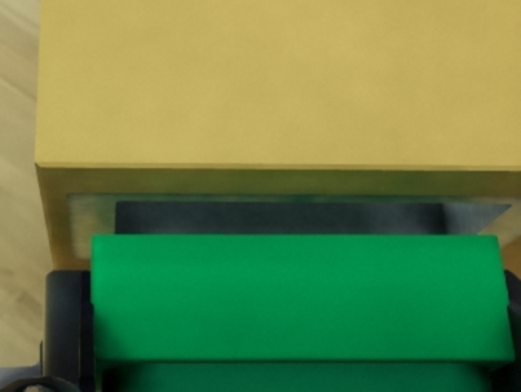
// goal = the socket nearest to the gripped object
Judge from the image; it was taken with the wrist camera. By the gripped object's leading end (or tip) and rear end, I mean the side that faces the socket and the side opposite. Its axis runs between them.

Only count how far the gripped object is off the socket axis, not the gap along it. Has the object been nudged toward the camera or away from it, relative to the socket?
Toward it
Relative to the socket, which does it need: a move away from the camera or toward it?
away
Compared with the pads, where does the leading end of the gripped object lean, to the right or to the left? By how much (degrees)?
0 degrees
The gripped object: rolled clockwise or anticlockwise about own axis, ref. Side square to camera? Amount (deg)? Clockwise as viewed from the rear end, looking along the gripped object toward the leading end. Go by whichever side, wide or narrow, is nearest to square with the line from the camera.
Clockwise, 11 degrees
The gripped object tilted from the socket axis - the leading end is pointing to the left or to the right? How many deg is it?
Left, 1 degree
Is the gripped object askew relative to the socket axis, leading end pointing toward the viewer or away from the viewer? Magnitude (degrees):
0 degrees
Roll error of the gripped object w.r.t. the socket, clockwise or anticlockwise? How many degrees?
0 degrees
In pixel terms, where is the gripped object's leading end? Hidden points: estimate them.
[278, 261]
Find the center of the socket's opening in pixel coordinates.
[297, 231]
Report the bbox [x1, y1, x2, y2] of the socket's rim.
[113, 200, 514, 256]
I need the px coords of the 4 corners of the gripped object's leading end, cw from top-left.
[91, 234], [499, 234], [435, 283], [91, 283]
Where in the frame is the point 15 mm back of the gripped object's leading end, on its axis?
[285, 351]
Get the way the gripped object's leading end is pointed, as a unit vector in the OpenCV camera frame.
[0.00, -0.90, 0.43]
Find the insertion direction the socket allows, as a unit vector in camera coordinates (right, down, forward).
[0.01, -0.90, 0.43]
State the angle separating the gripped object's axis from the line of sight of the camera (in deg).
75 degrees
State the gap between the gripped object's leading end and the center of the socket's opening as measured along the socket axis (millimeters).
6.5 mm
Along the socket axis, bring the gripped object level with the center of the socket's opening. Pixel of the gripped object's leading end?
[276, 223]
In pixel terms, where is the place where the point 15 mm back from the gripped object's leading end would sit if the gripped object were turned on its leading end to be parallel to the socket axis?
[284, 352]
